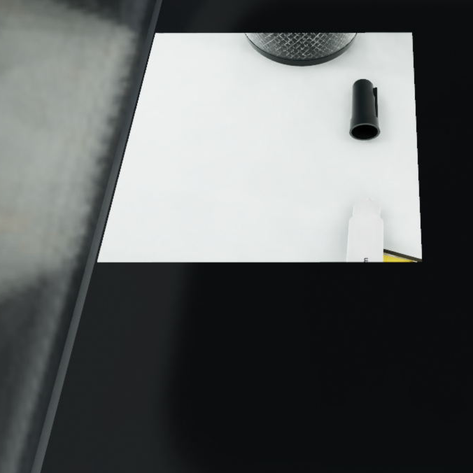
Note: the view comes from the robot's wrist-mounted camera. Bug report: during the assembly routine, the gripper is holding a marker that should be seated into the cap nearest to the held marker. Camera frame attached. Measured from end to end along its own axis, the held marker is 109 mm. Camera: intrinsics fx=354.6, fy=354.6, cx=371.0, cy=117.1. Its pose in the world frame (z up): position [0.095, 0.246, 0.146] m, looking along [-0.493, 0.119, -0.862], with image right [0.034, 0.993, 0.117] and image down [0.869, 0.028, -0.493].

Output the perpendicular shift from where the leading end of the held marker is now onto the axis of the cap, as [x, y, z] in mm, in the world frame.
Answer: [-0.5, -0.6, 5.0]
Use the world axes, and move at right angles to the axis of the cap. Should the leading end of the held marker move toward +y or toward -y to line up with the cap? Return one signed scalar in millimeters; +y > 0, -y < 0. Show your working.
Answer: Move to the right ≈ 0.0 mm, along [-0.01, 0.99, 0.12]
Move further from the camera ≈ -5.1 mm, along [0.11, 0.12, -0.99]
y: 0.0 × 0.99 + -5.1 × 0.12 = -0.6 mm
Final answer: -0.6
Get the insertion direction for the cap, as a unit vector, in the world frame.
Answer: [-0.99, 0.00, -0.11]
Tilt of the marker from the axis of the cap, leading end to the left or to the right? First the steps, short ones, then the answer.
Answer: Leading end at (367, 197)
20 mm back along its center line: (366, 236)
If it were straight, that would be at (369, 239)
The difference has a component of 2.7 px to the left
At about 2.23 px/mm, that's 2.7 / 2.23 = 1.2 mm
Its rear end leans asin(1.2 / 20) = 3° that way, so its leading end points to the right
Final answer: Right
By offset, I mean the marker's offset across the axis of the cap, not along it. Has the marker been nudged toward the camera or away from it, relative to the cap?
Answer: Away from it
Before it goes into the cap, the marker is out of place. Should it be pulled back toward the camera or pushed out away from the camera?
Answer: Pulled back
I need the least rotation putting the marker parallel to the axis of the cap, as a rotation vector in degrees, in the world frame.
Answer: [-1, 11, 5]
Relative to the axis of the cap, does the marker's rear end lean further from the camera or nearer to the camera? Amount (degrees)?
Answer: 11 degrees nearer
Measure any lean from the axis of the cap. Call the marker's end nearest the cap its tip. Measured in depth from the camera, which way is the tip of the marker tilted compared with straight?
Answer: Away from the camera
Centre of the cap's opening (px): (364, 132)
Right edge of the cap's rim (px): (378, 131)
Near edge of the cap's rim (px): (364, 124)
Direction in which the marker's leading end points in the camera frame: [0.02, -0.68, 0.73]
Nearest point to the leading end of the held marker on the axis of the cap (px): (367, 193)
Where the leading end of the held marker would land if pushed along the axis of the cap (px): (365, 137)
